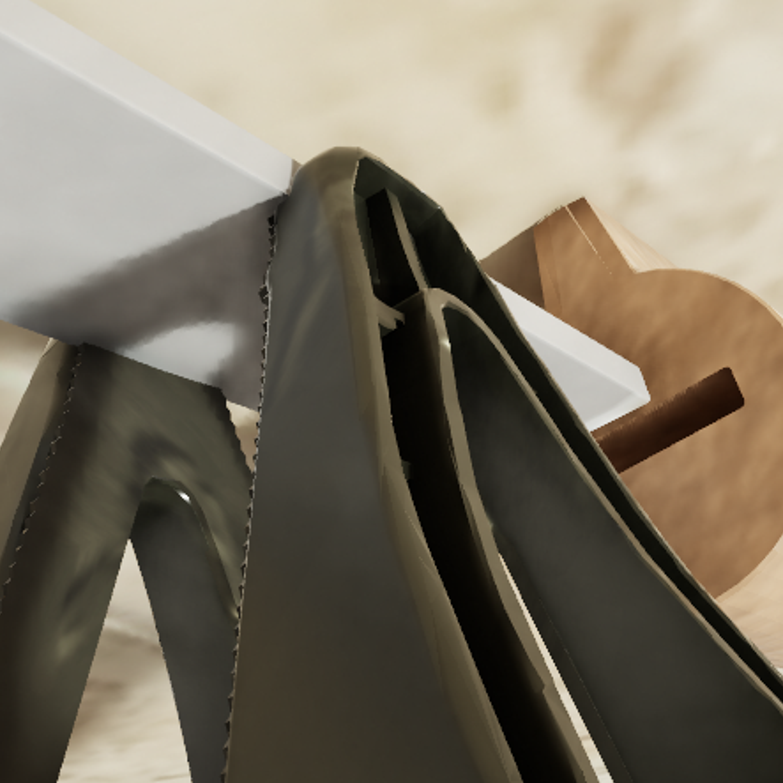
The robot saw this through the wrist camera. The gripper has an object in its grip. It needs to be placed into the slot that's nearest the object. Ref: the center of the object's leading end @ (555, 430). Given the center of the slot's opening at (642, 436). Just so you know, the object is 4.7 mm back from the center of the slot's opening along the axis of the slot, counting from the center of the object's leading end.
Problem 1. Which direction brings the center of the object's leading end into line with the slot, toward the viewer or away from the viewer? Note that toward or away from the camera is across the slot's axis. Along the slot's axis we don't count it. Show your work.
Leading end at (555, 430), slot at (642, 436)
Gap along the axis ≈ 4.7 mm
Pushed straight in, it lands at (577, 440)
Its miss has a component of 56.9 px away from the viewer
Scale that way ≈ 8.1 px/mm
Offset = 56.9 / 8.1 = 7.0 mm
So: Toward
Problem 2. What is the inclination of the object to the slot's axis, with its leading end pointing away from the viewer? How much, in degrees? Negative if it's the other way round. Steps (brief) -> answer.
If it were straight, the object would be seen about 34° from end-on
It's seen about 32° from end-on
Its rear end leans 34 - 32 = 2° toward the viewer, so its leading end points away from the viewer
So: 2
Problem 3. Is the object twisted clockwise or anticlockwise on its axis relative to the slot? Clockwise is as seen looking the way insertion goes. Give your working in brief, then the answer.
Across its leading end, its midline runs from (468, 473) to (647, 384)
Matched to the slot, that would run from (469, 477) to (645, 380)
So it's rolled about 2° clockwise
So: Clockwise
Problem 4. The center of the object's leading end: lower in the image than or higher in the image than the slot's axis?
Lower
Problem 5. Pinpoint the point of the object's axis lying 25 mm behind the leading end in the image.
(423, 368)
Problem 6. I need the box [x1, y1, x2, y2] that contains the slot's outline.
[546, 364, 746, 505]
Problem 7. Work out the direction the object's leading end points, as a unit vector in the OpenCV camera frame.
[0.54, 0.33, 0.77]
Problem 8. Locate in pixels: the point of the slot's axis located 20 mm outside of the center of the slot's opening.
(543, 385)
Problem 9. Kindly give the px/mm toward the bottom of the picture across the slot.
9.6
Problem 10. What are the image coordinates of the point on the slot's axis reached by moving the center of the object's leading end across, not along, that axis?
(621, 425)
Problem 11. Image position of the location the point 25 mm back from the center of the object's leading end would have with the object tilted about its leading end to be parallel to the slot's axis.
(415, 363)
